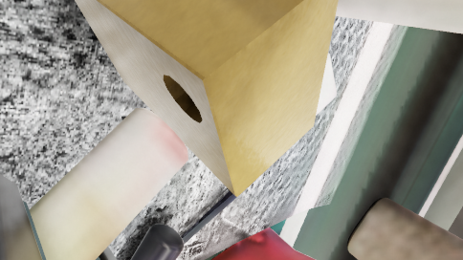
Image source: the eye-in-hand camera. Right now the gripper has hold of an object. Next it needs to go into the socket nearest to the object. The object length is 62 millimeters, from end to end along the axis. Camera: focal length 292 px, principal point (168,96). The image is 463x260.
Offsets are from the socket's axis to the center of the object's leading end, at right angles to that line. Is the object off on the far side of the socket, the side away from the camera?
No

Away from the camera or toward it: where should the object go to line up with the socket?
Away from it

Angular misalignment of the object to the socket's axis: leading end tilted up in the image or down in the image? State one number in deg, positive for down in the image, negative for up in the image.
-6

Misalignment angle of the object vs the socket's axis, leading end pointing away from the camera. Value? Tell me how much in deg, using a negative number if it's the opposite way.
1
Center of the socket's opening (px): (181,99)
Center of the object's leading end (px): (166,129)
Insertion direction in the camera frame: [0.77, -0.60, 0.20]
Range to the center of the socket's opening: 7.2 cm
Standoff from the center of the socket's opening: 10 mm
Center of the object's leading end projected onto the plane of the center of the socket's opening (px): (210,93)
